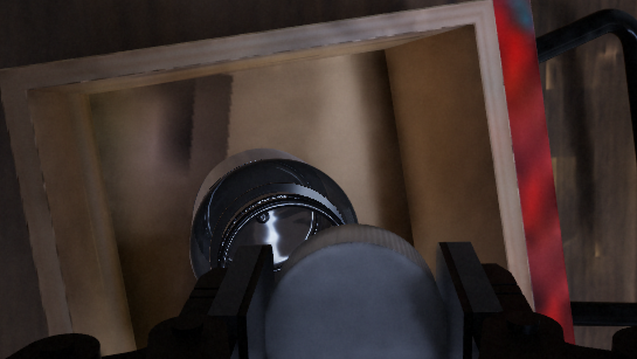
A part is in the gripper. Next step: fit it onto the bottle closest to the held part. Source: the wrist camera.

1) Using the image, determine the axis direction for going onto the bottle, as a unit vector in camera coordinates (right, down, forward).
[-0.18, -0.06, 0.98]
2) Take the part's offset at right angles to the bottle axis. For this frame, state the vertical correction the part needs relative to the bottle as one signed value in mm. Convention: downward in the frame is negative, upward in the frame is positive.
+6.1 mm
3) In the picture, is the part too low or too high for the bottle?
It's too low in the picture.
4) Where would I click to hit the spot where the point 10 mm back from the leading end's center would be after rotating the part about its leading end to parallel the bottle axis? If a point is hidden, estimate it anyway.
(365, 318)
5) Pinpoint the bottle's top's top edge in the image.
(289, 198)
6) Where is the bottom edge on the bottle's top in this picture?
(289, 337)
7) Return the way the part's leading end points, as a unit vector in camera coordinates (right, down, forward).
[0.02, -0.09, 1.00]
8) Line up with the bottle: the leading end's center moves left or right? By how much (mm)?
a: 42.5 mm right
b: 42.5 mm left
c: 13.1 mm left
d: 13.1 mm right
c
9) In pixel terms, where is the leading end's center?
(355, 305)
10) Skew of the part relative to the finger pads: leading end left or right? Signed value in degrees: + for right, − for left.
-0.1
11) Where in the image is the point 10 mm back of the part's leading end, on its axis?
(355, 320)
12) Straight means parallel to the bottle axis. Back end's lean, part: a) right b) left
b
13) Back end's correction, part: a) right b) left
a
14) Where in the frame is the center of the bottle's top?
(289, 268)
